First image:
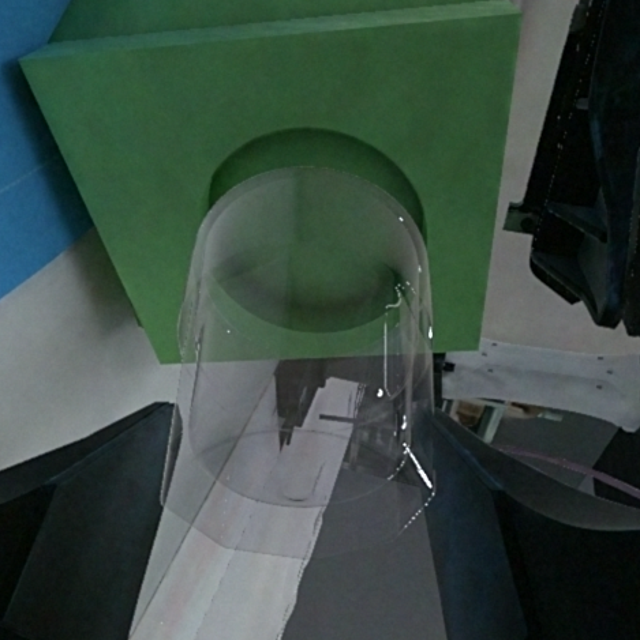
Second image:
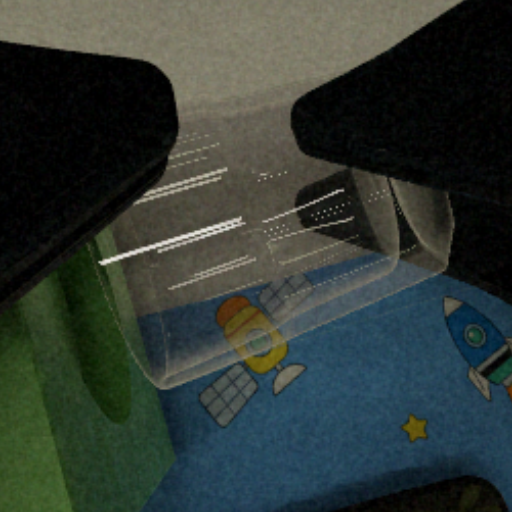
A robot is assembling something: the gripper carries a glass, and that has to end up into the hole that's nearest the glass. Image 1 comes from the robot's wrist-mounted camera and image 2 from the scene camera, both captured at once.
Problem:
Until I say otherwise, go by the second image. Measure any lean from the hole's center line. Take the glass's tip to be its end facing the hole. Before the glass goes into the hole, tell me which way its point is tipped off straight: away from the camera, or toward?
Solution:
Away
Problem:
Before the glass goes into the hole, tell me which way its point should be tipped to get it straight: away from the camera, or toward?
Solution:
Toward
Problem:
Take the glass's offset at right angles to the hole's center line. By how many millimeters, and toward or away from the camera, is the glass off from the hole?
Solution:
1.0 mm away from the camera.
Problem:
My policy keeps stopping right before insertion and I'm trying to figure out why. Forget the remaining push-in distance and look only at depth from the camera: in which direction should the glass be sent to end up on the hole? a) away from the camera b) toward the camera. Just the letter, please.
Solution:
b
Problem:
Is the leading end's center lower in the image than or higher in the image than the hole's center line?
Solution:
higher
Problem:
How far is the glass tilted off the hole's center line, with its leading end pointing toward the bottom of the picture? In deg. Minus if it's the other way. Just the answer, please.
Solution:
1
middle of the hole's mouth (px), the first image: (312,246)
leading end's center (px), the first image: (311,278)
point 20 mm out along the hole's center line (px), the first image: (308,276)
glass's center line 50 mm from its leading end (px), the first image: (305,377)
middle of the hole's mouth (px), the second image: (86,288)
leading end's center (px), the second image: (122,259)
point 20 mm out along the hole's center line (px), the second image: (148,270)
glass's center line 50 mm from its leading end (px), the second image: (279,208)
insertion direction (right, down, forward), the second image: [-0.96, 0.29, 0.04]
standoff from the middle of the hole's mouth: 13.3 mm
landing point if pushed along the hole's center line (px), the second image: (81,271)
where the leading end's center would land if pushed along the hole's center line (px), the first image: (314,259)
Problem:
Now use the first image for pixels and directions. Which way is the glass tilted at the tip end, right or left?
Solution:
Left
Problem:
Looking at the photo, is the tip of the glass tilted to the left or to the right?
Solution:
To the left.
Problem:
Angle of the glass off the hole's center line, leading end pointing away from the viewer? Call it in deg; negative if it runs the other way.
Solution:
-1
